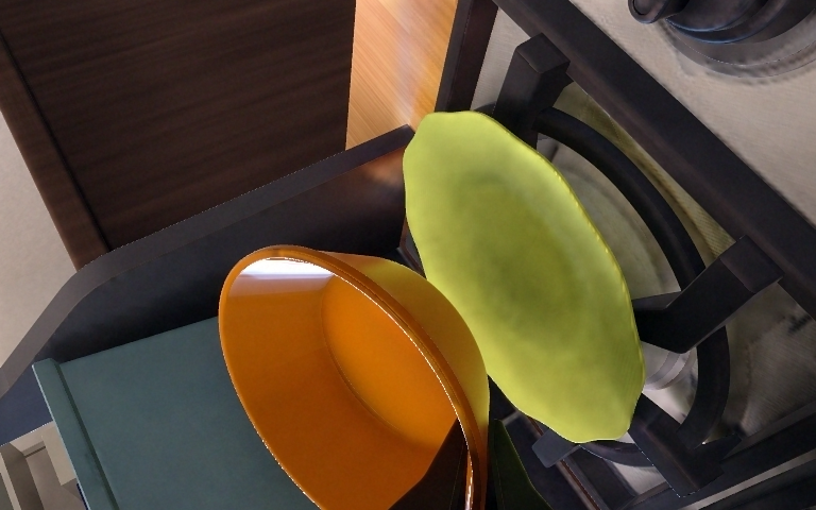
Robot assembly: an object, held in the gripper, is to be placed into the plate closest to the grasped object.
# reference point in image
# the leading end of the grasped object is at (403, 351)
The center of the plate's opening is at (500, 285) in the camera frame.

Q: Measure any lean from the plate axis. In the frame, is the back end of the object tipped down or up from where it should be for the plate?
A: down
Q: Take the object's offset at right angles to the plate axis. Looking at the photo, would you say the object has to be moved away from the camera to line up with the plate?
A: Yes
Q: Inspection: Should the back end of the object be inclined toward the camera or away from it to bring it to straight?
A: The back end should be inclined 20° away from the camera.
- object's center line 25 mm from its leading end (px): (336, 407)
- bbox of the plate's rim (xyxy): [419, 152, 609, 411]
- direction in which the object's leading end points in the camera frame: [0.60, -0.41, 0.68]
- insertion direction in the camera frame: [0.83, -0.41, 0.39]
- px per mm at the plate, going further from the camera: 1.7
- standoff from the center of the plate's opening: 36 mm
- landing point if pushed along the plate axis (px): (510, 291)
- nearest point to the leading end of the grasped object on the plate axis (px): (393, 343)
